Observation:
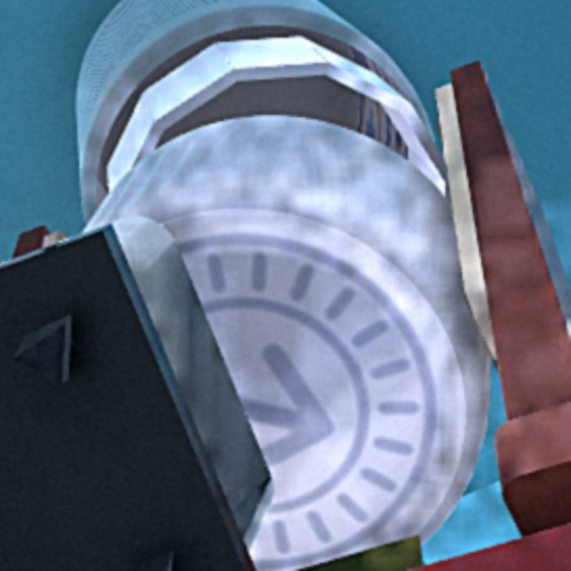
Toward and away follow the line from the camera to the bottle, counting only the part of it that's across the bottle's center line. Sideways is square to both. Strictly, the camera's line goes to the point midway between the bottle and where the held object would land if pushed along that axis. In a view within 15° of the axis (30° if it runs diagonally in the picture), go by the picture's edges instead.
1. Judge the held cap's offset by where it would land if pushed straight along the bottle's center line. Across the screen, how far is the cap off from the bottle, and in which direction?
5 mm to the left
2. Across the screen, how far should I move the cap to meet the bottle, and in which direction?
5 mm to the right
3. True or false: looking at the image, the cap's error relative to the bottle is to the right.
False
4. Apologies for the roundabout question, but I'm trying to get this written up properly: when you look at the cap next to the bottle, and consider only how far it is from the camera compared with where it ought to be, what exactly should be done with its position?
Move it closer to the camera
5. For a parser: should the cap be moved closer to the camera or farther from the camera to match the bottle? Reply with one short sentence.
It should be moved closer to the camera.
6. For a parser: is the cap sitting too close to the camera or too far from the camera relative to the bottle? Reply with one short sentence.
It is too far from the camera.
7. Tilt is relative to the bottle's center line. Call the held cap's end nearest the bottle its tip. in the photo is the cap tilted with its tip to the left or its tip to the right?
right
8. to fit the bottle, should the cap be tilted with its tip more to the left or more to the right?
left
